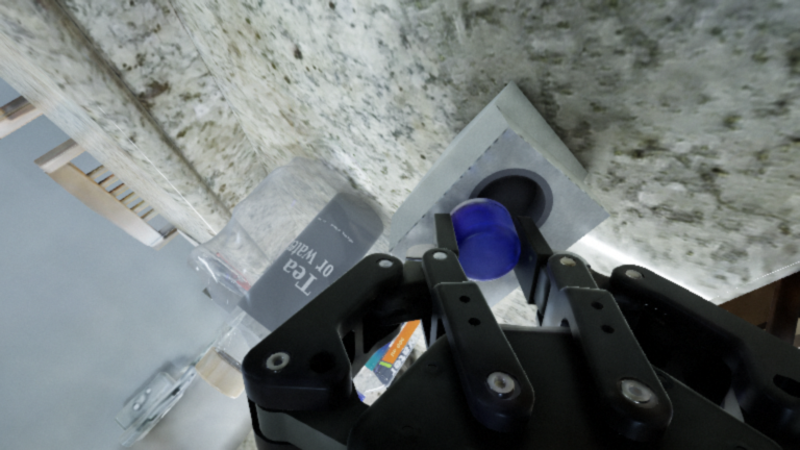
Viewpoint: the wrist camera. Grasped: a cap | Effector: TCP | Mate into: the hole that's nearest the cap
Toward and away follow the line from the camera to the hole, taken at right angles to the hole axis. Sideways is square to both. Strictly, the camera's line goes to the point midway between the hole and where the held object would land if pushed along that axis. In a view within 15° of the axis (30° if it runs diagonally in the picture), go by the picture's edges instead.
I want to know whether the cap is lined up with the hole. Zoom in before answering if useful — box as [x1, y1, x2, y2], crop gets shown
[390, 80, 590, 280]
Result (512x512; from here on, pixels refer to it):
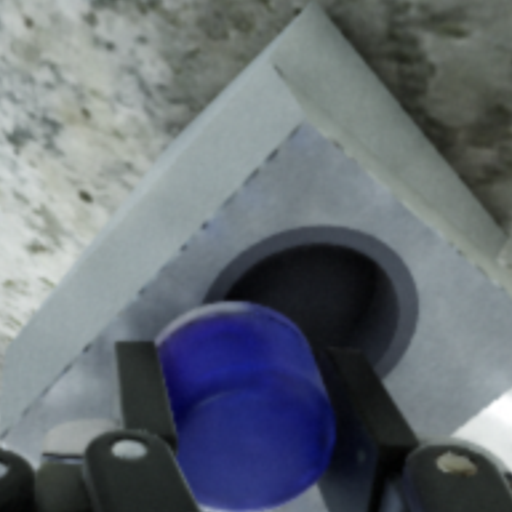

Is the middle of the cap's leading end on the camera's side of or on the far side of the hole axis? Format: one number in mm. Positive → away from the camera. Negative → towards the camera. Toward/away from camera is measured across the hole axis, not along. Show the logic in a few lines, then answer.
Leading end at (226, 375), hole at (306, 325)
Gap along the axis ≈ 3.5 mm
Pushed straight in, it lands at (223, 365)
Its miss has a component of 12.2 px away from the camera
Scale that way ≈ 4.6 px/mm
Offset = 12.2 / 4.6 = 2.7 mm
Answer: 2.7

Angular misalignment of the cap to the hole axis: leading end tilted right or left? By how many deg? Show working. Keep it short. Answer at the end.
Leading end at (226, 375)
20 mm back along its center line: (242, 440)
If it were straight, that would be at (243, 442)
The difference has a component of 0.5 px left
At about 6.2 px/mm, that's 0.5 / 6.2 = 0.1 mm
Its tail end leans asin(0.1 / 20) = 0° that way
Answer: 0°

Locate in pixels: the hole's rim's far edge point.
(327, 394)

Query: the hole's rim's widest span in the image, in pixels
187

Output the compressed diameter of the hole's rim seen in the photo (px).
151

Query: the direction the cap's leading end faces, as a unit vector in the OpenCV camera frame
[0.05, -0.52, 0.85]
